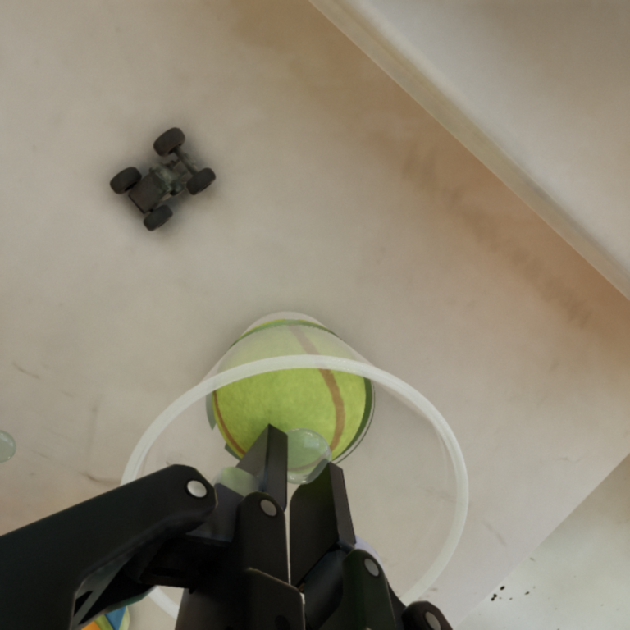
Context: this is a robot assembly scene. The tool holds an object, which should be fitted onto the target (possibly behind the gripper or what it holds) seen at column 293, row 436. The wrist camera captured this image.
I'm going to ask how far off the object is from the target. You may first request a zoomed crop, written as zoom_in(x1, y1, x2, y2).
zoom_in(260, 380, 370, 490)
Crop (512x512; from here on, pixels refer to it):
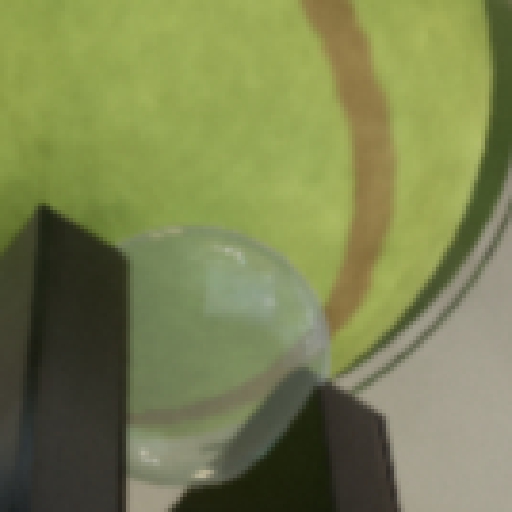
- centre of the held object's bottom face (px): [186, 333]
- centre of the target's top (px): [155, 266]
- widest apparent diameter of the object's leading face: 268 px
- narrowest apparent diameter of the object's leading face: 233 px
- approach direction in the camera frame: [-0.10, -0.30, 0.95]
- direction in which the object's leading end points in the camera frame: [-0.06, -0.27, 0.96]

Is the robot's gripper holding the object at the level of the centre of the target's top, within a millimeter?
no
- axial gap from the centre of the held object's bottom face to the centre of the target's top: 5.9 mm
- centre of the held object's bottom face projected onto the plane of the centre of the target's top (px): [181, 287]
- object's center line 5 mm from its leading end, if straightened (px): [191, 375]
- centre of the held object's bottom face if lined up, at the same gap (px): [160, 311]

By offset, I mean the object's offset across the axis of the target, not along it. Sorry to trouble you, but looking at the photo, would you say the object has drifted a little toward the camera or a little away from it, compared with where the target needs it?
away

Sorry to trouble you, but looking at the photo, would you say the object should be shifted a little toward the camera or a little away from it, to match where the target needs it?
toward
